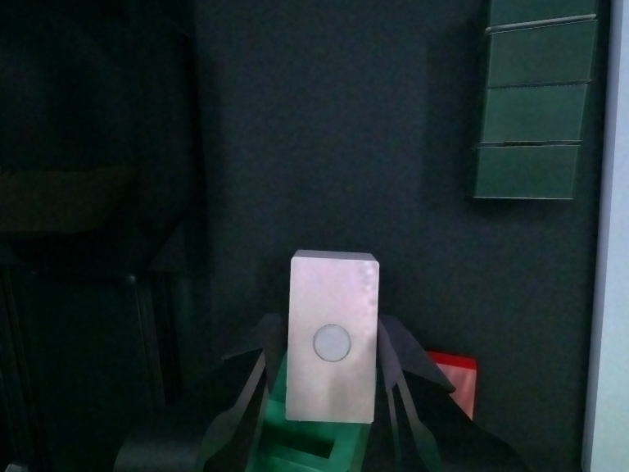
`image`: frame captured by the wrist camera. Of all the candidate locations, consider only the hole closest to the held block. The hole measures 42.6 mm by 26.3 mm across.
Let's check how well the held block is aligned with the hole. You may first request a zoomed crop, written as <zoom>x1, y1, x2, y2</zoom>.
<zoom>200, 162, 510, 472</zoom>
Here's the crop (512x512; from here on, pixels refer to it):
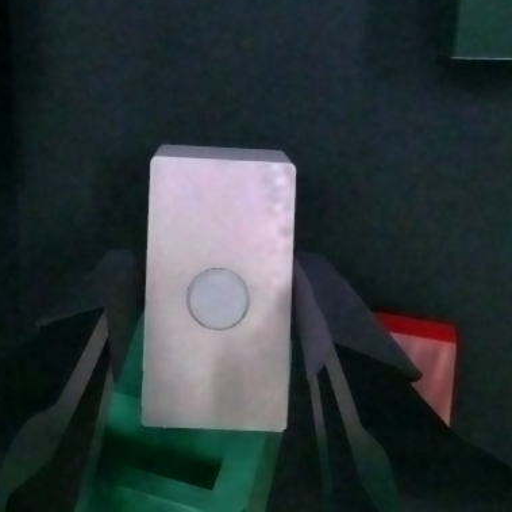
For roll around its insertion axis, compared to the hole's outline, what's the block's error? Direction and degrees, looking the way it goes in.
Counterclockwise 16°
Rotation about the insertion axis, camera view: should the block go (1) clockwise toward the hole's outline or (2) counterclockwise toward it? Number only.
1
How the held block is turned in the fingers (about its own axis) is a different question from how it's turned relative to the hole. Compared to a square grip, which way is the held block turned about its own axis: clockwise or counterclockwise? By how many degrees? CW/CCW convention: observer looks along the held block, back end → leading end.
2° counterclockwise
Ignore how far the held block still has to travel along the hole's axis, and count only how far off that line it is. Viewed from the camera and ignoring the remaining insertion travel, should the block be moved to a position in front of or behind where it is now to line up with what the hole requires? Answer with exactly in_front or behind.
behind
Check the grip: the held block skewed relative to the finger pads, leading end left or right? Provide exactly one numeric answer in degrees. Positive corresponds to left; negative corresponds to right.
1
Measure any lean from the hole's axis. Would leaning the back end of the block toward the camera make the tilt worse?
No
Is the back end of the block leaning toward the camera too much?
No
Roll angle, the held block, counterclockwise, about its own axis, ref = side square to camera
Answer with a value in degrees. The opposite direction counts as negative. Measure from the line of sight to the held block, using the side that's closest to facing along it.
2
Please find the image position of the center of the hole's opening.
[153, 434]
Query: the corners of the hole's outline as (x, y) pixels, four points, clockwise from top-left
[106, 390], [236, 422], [212, 490], [63, 447]
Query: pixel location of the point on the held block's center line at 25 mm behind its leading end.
[216, 320]
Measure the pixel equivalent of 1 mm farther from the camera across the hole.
2.5
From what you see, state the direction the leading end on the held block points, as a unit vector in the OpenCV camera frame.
[-0.05, 0.99, 0.10]
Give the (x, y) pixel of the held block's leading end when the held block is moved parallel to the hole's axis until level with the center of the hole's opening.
[210, 443]
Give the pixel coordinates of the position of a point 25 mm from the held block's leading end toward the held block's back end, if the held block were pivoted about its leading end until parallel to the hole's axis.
[214, 323]
